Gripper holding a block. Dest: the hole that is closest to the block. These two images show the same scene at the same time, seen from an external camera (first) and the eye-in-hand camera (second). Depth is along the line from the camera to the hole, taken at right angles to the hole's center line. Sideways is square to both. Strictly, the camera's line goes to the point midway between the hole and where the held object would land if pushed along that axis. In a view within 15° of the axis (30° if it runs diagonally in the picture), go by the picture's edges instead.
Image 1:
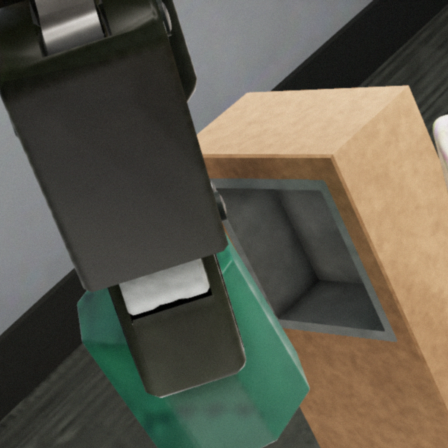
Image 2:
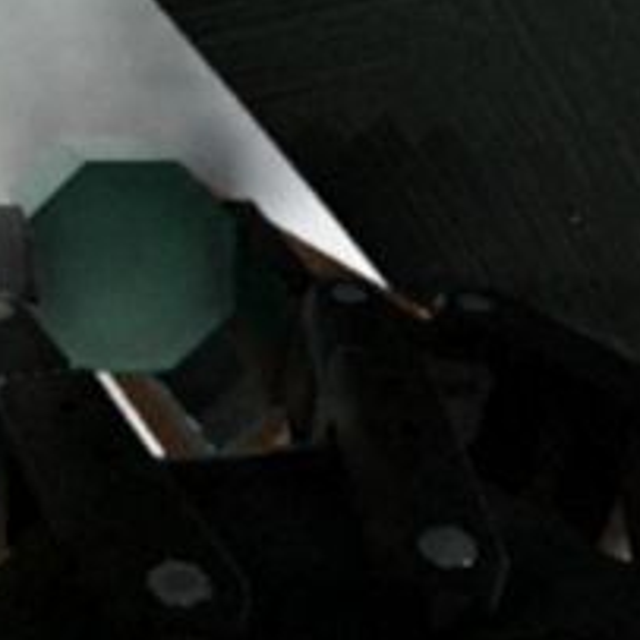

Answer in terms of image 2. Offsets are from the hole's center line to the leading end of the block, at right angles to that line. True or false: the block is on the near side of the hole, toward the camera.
True
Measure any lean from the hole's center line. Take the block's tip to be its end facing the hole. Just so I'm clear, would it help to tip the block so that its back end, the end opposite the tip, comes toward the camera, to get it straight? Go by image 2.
Yes
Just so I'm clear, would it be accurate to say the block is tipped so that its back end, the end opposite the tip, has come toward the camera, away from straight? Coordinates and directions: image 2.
No
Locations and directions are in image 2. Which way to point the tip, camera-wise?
Away from the camera.
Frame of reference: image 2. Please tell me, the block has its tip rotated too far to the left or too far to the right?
Too far to the right.
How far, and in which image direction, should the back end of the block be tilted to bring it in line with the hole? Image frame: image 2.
6° to the right
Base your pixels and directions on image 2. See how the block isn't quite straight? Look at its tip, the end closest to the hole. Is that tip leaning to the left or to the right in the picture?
Right
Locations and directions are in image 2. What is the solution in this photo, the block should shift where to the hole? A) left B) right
B
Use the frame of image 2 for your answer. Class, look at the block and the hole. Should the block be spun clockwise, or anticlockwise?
anticlockwise
